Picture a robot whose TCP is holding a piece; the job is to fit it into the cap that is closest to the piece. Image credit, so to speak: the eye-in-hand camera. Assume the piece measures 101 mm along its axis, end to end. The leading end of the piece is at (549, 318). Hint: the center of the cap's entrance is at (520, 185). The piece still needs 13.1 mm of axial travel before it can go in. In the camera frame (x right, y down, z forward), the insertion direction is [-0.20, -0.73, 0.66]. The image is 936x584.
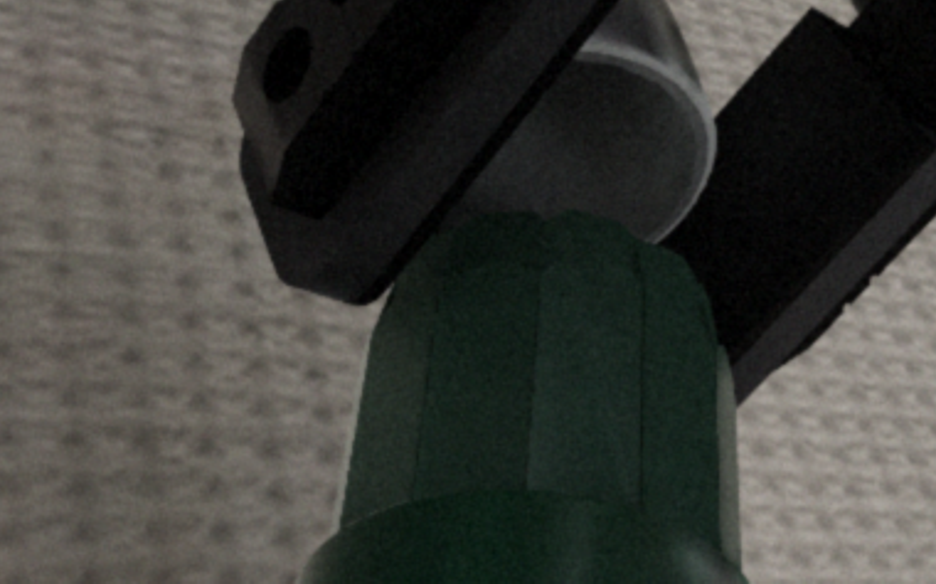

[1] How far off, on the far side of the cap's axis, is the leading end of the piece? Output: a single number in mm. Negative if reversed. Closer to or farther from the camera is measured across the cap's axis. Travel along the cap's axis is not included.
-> 3.3
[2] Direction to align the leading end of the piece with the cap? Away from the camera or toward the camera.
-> toward
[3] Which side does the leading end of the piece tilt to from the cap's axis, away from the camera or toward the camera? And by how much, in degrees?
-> away, 9 deg
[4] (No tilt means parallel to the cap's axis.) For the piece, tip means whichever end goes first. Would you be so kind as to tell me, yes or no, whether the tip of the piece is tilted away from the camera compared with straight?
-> Yes
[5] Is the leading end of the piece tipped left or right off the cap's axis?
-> right
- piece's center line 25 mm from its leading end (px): (533, 556)
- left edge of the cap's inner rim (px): (343, 232)
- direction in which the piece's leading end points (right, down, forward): [0.07, -0.67, 0.74]
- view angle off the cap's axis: 52 deg
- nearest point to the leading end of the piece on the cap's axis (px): (549, 297)
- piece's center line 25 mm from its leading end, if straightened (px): (614, 567)
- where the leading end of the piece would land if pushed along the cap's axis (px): (520, 207)
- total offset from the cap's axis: 3.4 mm
